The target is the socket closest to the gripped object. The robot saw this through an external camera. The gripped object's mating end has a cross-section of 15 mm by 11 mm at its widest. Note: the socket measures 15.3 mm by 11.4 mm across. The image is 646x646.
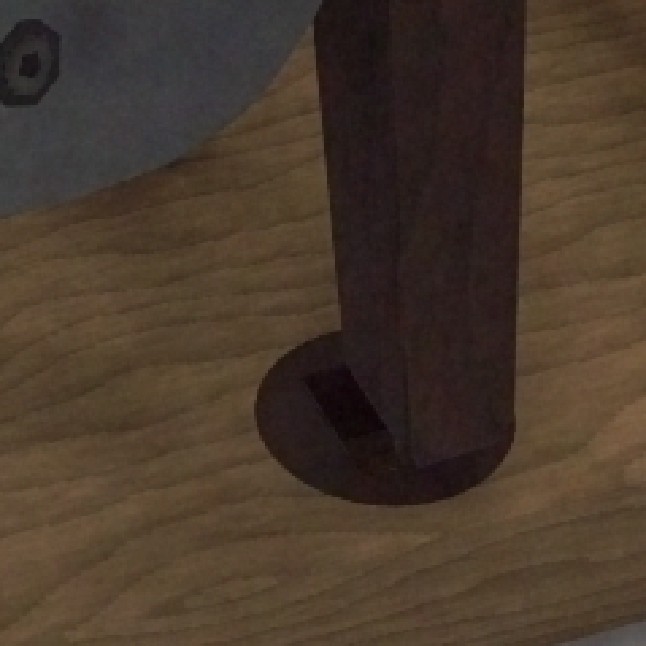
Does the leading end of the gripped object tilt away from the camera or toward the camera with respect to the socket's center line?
away

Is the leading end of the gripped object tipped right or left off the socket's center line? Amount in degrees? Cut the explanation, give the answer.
right, 3 degrees

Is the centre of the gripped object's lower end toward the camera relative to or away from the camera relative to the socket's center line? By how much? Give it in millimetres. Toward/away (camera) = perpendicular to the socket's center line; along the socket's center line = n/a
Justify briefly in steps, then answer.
Leading end at [426, 414], socket at [380, 410]
Gap along the axis ≈ 6.8 mm
Pushed straight in, it lands at [423, 457]
Its miss has a component of 43.4 px toward the camera
Scale that way ≈ 6.64 px/mm
Offset = 43.4 / 6.64 = 6.5 mm
Answer: toward, 6.5 mm

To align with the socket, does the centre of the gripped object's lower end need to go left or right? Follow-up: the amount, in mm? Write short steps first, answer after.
Leading end at [426, 414], socket at [380, 410]
Gap along the axis ≈ 6.8 mm
Pushed straight in, it lands at [423, 457]
Its miss has a component of 44.7 px right
Scale that way ≈ 9.6 px/mm
Offset = 44.7 / 9.6 = 4.7 mm
Answer: left, 4.7 mm

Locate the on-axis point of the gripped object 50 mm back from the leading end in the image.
[411, 2]

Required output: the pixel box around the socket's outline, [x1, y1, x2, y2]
[302, 351, 466, 474]
